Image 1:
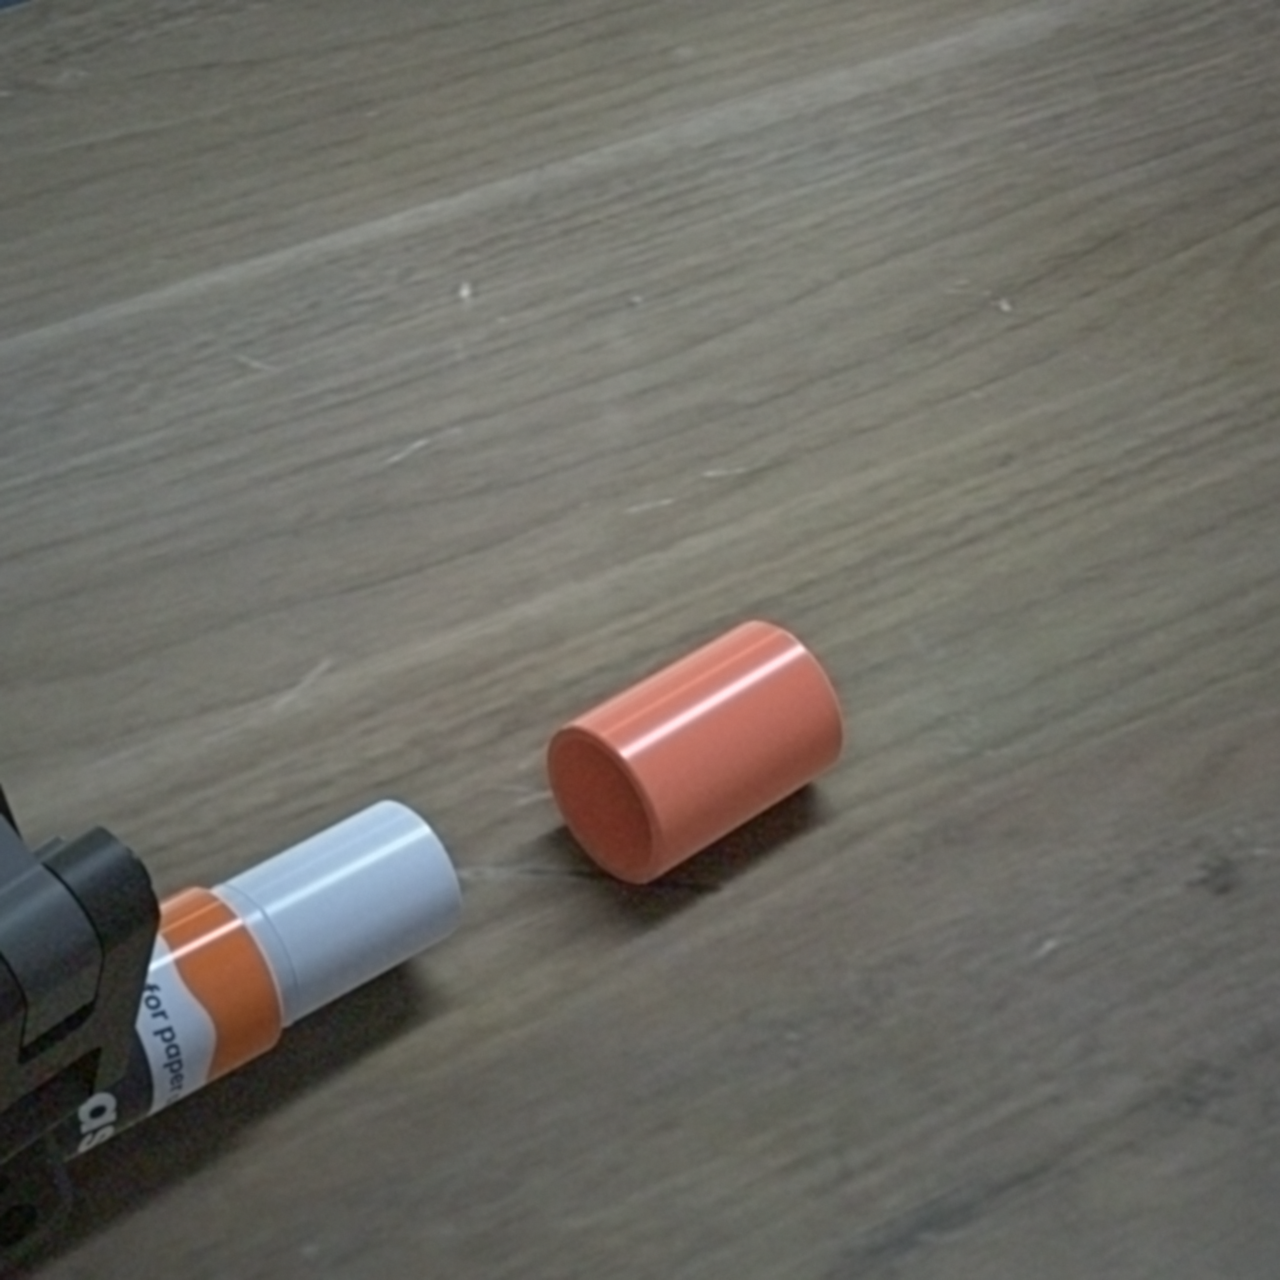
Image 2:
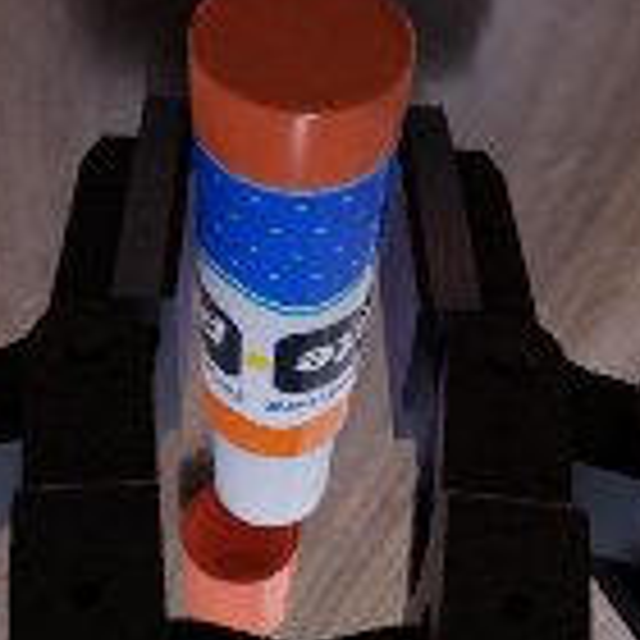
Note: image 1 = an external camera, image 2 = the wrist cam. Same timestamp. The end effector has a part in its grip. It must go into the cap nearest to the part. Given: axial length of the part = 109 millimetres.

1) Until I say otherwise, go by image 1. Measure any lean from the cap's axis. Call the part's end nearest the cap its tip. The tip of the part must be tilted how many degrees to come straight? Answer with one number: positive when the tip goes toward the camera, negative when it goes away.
+2°
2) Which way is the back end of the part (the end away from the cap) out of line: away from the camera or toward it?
Toward it
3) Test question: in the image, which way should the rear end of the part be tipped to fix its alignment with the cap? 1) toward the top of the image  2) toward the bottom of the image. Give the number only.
2
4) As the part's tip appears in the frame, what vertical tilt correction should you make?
Tip tilted up
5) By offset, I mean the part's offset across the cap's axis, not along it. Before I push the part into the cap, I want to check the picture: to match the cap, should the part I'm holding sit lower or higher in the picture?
lower
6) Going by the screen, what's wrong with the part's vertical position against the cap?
It's high
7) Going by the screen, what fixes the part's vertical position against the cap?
Bring it lower
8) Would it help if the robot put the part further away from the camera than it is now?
No
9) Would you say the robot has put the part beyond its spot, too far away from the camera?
Yes
